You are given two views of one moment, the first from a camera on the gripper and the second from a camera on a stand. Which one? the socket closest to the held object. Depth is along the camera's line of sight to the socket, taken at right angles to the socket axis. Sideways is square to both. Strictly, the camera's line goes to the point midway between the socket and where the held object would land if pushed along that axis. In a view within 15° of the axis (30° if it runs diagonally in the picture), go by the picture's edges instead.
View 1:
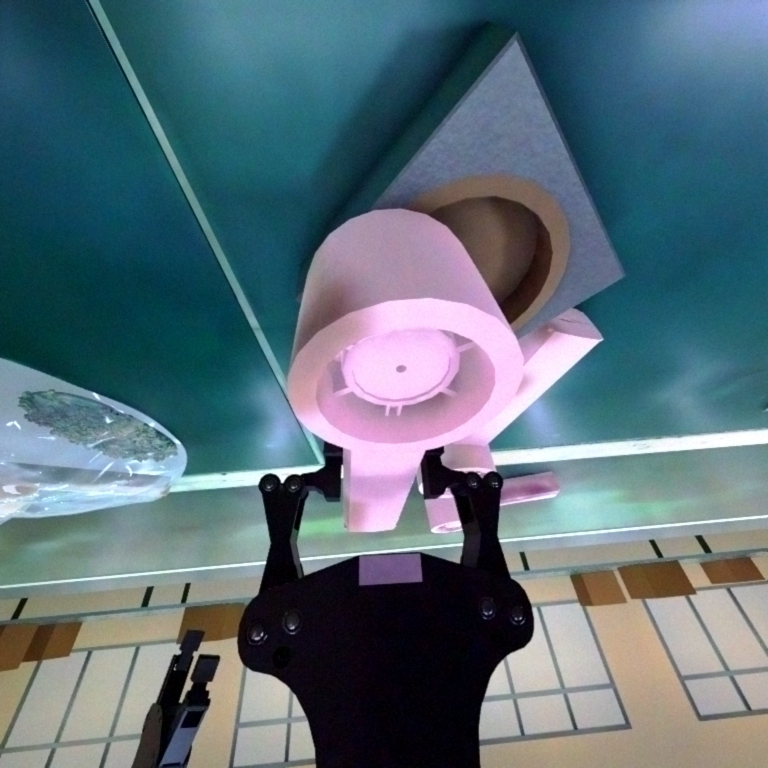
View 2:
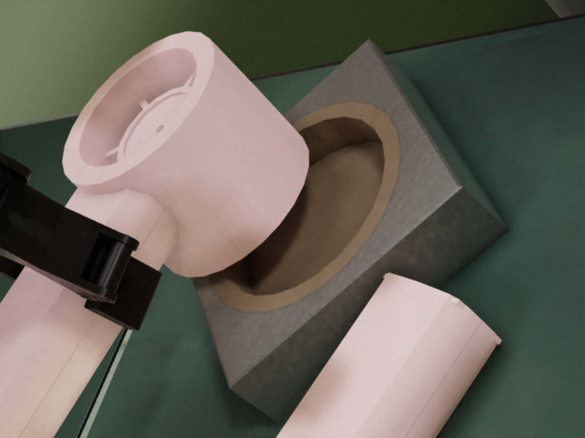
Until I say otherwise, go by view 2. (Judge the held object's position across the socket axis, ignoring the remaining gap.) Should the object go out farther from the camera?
No
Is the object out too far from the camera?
Yes
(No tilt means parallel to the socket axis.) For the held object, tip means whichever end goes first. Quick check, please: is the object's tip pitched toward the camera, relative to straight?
Yes
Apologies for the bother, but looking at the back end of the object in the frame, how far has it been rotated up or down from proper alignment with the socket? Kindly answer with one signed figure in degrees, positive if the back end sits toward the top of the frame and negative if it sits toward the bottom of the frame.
+4.4°
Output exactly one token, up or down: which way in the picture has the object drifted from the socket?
down
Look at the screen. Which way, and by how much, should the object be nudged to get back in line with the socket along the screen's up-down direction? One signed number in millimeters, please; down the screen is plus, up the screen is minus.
-13 mm
